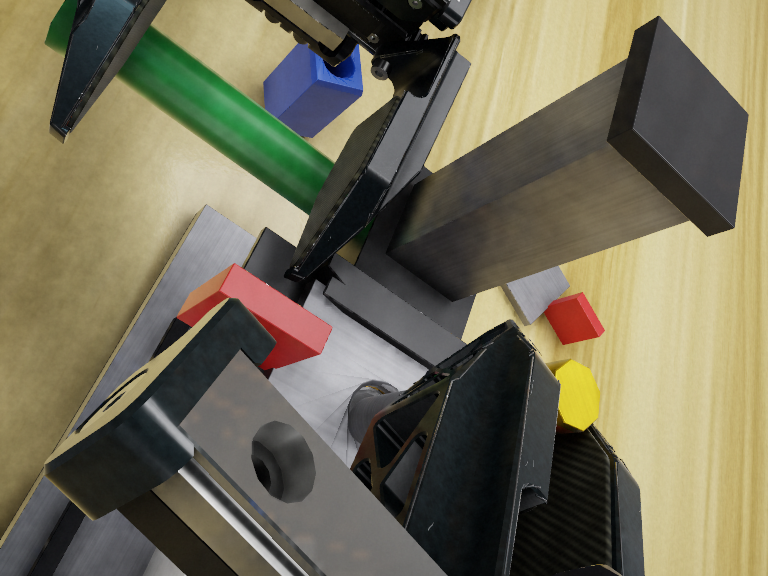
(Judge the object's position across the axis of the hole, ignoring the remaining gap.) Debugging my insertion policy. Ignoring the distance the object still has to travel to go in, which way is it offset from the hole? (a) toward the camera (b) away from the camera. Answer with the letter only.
a
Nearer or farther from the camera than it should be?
nearer
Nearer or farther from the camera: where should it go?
farther
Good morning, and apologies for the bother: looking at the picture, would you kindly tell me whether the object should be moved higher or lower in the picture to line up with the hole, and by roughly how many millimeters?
Higher, by 2 mm
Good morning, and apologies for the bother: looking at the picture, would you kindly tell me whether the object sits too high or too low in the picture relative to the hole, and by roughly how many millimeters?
Too low, by 2 mm
